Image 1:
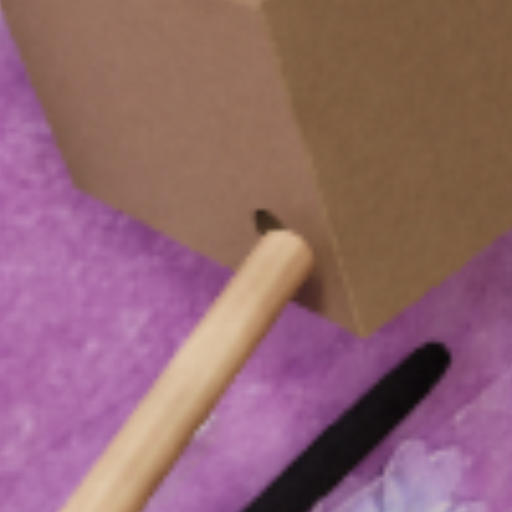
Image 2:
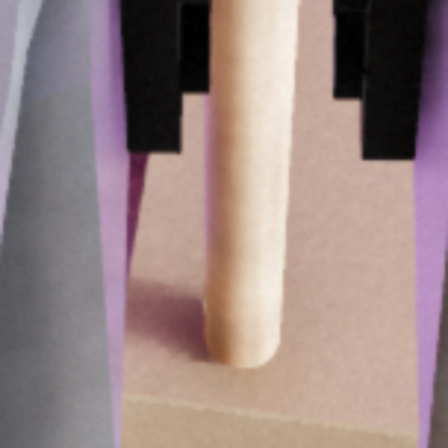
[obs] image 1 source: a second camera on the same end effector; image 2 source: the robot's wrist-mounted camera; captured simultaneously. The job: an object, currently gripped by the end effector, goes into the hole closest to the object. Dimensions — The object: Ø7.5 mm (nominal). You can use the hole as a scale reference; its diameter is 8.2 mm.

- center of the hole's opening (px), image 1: (274, 235)
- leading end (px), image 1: (290, 250)
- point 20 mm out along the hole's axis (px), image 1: (159, 316)
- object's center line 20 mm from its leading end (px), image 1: (217, 351)
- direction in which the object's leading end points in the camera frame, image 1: [0.50, -0.69, 0.52]
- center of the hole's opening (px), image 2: (243, 308)
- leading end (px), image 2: (242, 336)
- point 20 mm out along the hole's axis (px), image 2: (261, 163)
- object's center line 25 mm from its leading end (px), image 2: (244, 232)
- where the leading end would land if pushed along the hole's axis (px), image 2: (241, 344)
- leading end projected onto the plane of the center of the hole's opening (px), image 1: (297, 245)
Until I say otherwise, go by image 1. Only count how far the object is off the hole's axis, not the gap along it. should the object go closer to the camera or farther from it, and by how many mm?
farther from the camera, 4.3 mm
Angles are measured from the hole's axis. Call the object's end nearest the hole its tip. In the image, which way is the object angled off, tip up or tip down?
Tip up
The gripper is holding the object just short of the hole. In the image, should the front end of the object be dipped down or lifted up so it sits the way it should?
down
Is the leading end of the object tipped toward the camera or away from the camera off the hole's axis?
away
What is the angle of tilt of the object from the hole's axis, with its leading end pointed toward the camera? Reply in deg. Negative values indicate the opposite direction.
-16
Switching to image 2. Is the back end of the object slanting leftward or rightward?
It slants leftward.
